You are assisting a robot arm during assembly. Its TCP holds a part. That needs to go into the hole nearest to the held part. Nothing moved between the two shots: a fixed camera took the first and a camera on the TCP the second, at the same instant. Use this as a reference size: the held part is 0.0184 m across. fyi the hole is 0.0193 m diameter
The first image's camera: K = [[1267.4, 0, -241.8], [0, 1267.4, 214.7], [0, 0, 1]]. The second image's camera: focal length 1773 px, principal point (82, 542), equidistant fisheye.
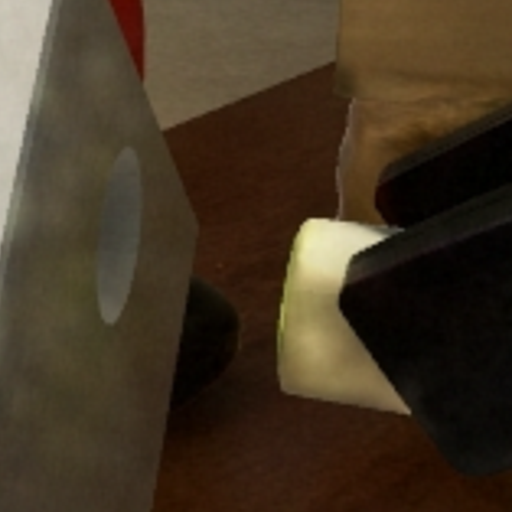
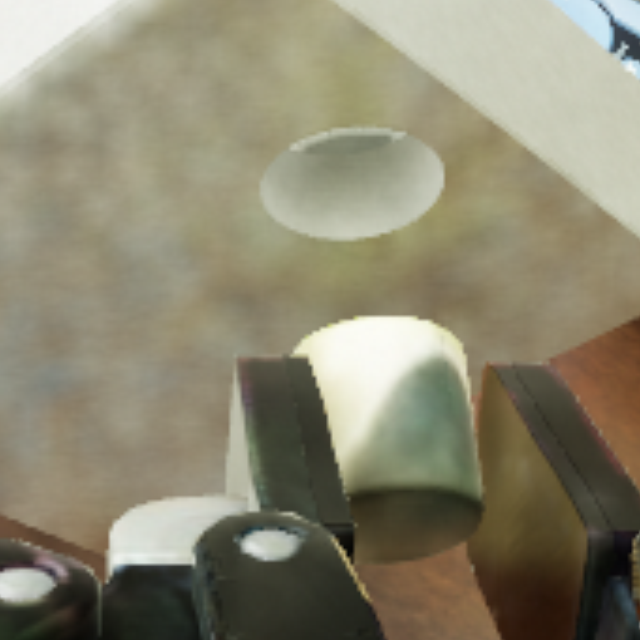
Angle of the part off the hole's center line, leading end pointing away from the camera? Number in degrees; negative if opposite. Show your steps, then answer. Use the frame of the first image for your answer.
If it were straight, the part would be seen about 84° from end-on
It's seen about 85° from end-on
Its tail end leans 85 - 84 = 1° farther from the camera, so its leading end points closer to the camera
=> -1
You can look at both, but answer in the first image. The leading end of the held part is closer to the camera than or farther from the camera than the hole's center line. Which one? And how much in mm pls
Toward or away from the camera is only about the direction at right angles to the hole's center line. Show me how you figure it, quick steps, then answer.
The first image: leading end at (289, 304), hole at (120, 235)
The second image: leading end at (374, 357), hole at (352, 185)
Let g be the gap along the axis, d the offset away from the first image's camera, and s the offset downward in the first image
s ≈ 5.2 mm
In the first image it looks 17.7 mm out along the axis: 0.98 g + 0.22 d = 17.7
In the second image it looks 0.0 mm across the axis (right is positive): 0.78 d - 0.62 s = 0.0
Solving: g = 17.1 mm, d = 4.1 mm
=> Farther, 4.1 mm
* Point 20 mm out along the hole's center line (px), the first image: (320, 257)
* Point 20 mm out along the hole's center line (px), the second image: (372, 346)
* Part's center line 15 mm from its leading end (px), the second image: (388, 488)
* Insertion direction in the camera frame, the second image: [-0.02, -0.90, 0.44]
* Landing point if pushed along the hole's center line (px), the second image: (357, 222)
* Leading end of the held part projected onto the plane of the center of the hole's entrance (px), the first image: (123, 283)
